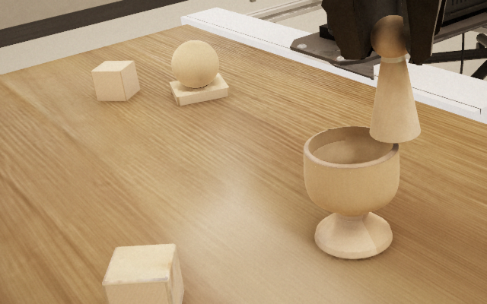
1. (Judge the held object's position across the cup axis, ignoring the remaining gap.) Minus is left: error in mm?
22.2 mm
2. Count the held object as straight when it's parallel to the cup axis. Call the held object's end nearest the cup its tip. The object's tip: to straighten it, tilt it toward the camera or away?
Toward, by 2°.
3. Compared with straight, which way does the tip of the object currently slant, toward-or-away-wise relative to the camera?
Away from the camera
